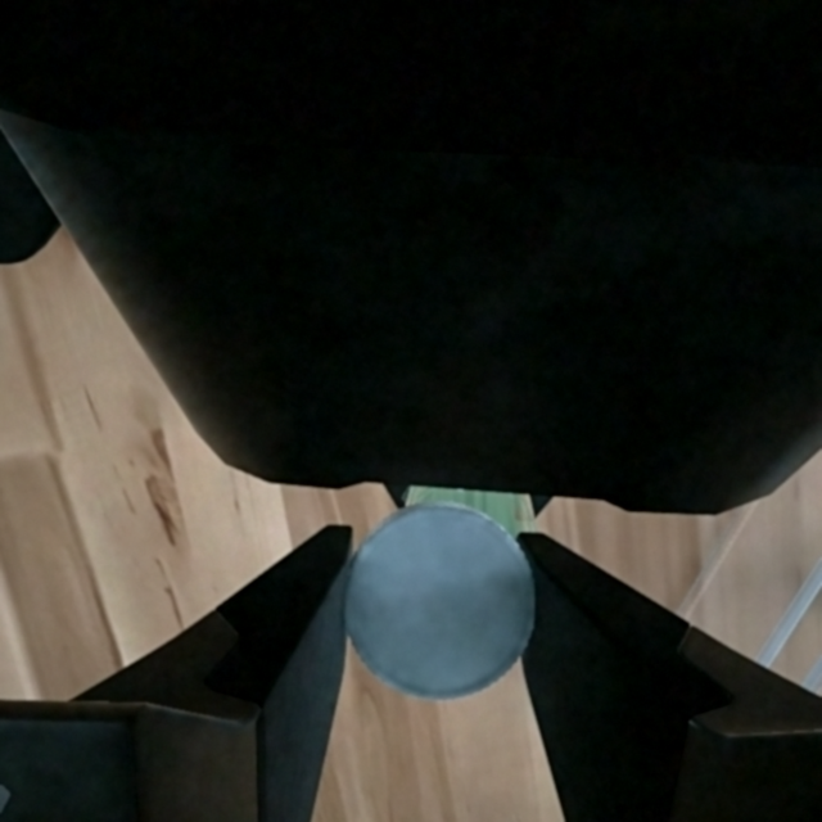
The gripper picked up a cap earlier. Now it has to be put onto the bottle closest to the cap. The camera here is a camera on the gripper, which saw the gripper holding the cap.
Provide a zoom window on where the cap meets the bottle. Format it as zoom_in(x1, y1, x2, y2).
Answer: zoom_in(270, 370, 620, 720)
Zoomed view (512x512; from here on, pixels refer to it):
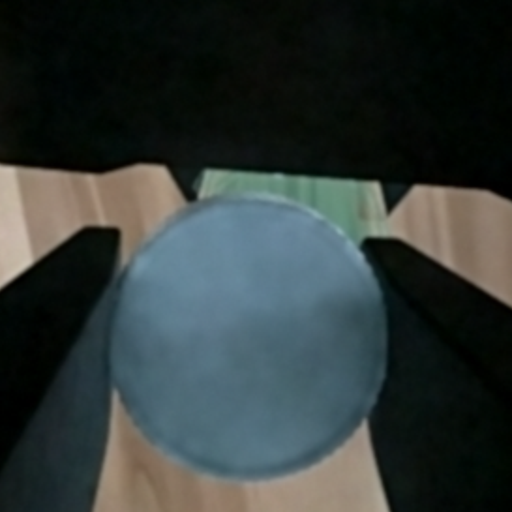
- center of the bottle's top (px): (289, 255)
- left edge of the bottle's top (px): (186, 250)

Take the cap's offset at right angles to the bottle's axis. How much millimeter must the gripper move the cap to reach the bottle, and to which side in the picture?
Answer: 4 mm to the right

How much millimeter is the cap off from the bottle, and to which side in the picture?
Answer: 4 mm to the left
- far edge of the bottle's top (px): (284, 349)

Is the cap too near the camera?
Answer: No

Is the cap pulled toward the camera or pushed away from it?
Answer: pushed
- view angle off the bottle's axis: 24 deg

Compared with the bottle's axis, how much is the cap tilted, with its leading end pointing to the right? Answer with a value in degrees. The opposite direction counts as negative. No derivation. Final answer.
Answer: -6

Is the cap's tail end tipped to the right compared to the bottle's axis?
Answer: yes

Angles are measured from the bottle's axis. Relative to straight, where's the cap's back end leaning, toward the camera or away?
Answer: It's leaning toward the camera.

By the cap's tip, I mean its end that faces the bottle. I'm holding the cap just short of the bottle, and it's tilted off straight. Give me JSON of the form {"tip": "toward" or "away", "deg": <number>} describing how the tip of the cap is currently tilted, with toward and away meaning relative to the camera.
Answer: {"tip": "away", "deg": 14}
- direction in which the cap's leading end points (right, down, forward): [-0.03, 0.01, 1.00]
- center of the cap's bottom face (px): (244, 324)
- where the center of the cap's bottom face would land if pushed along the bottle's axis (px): (249, 263)
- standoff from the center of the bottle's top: 14 mm
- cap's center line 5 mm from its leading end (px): (248, 337)
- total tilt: 15 deg
